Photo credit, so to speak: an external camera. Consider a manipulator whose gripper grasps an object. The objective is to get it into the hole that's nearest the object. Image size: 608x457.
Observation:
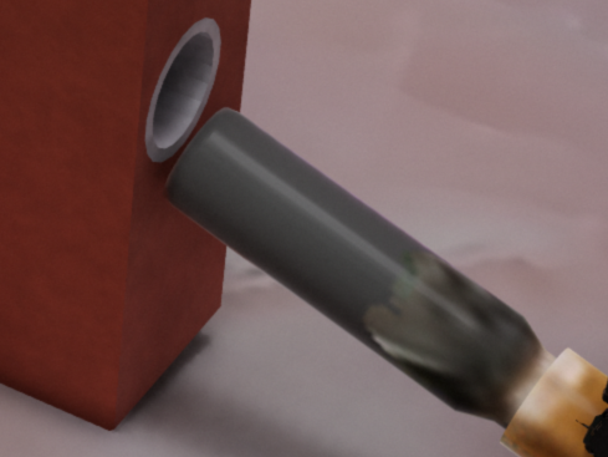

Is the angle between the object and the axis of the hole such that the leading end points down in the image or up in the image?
Up

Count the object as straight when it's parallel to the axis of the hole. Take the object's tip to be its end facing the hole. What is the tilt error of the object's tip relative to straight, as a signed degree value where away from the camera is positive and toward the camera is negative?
-8°

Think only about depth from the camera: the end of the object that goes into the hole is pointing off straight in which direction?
Toward the camera

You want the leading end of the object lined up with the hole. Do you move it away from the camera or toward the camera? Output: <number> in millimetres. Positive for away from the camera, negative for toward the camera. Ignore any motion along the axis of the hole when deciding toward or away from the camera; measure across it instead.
-4.0

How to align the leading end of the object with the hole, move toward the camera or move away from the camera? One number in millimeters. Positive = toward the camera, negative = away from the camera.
4.0
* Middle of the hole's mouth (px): (183, 90)
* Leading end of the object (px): (195, 151)
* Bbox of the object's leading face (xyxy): [161, 105, 229, 197]
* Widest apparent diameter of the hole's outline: 124 px
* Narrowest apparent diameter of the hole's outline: 43 px
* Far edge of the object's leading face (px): (207, 153)
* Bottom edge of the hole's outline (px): (160, 148)
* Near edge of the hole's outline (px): (163, 81)
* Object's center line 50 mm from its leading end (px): (480, 358)
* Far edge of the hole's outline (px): (203, 98)
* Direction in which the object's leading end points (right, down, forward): [-0.79, -0.57, 0.21]
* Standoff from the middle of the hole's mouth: 3.7 mm
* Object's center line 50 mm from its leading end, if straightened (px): (512, 279)
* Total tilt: 16°
